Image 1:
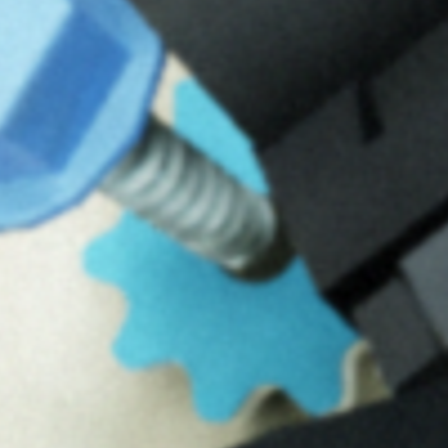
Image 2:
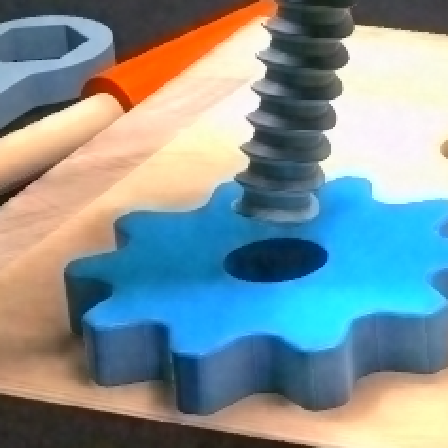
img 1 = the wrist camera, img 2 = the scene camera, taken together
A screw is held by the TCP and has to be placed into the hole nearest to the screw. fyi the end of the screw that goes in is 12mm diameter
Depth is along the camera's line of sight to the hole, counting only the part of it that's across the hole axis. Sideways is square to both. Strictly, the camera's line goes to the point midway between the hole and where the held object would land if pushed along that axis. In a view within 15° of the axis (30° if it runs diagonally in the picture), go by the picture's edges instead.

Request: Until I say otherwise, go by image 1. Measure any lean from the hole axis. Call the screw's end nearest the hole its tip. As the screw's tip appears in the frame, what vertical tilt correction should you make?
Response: Tip tilted up
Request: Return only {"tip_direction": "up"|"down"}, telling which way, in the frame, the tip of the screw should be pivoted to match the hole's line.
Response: {"tip_direction": "up"}
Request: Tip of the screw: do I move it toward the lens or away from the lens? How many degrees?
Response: Away from the lens, 15°
